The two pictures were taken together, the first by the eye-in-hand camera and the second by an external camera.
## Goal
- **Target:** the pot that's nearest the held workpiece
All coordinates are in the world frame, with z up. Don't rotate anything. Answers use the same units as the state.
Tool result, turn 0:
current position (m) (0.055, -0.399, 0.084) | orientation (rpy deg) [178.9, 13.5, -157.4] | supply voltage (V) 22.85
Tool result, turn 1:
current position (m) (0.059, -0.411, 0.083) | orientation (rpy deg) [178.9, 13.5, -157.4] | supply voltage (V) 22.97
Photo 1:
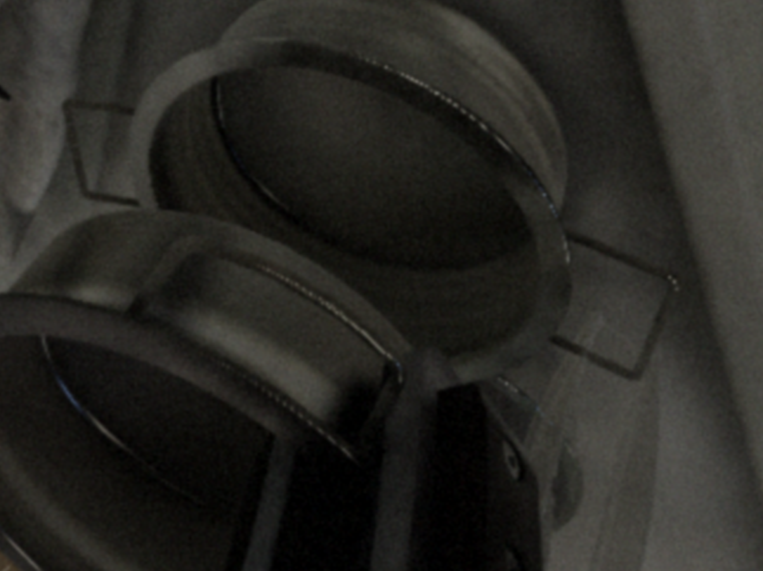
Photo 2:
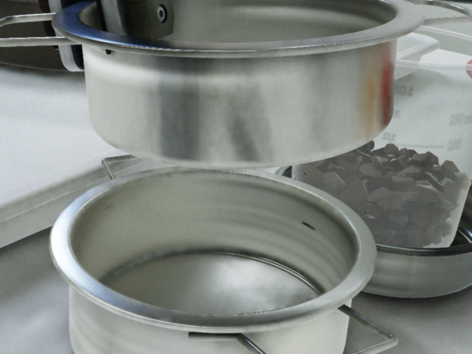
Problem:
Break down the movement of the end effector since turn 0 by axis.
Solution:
(0.004, -0.012, -0.001)

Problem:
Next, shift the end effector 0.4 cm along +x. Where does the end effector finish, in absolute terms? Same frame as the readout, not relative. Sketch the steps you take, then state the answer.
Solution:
Now at (0.059, -0.411, 0.083)
Move by (0.004, 0.000, 0.000)
x: 0.059 + 0.004 = 0.063
y: -0.411 + 0.000 = -0.411
z: 0.083 + 0.000 = 0.083
=> (0.063, -0.411, 0.083)
